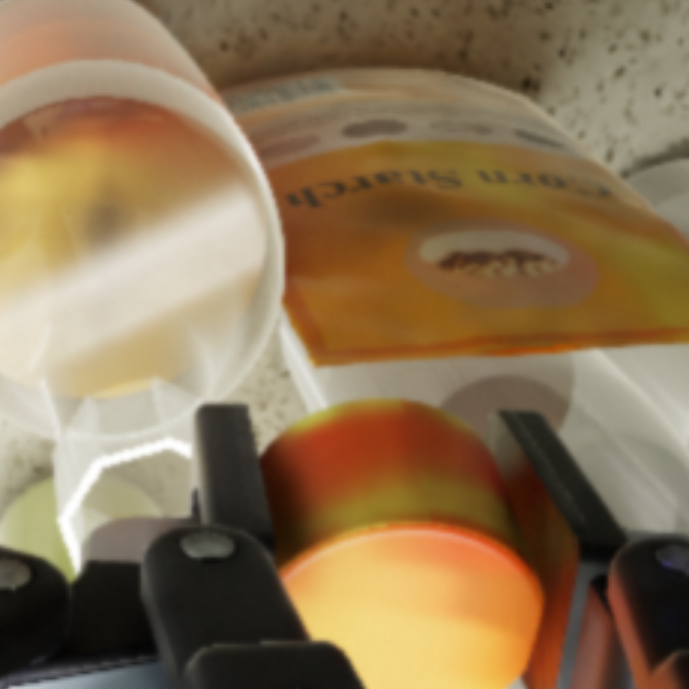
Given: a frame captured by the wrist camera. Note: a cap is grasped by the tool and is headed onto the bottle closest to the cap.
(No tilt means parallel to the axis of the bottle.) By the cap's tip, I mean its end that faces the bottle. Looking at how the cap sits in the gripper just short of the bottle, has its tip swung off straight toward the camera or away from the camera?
Its tip has swung 8° toward the camera.

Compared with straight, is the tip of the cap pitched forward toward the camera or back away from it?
The tip is pitched forward toward the camera.

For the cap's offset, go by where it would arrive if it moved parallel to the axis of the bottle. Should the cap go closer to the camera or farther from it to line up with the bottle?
Farther

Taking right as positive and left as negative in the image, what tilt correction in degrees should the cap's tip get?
-9°

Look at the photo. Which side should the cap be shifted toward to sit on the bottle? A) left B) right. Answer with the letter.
A
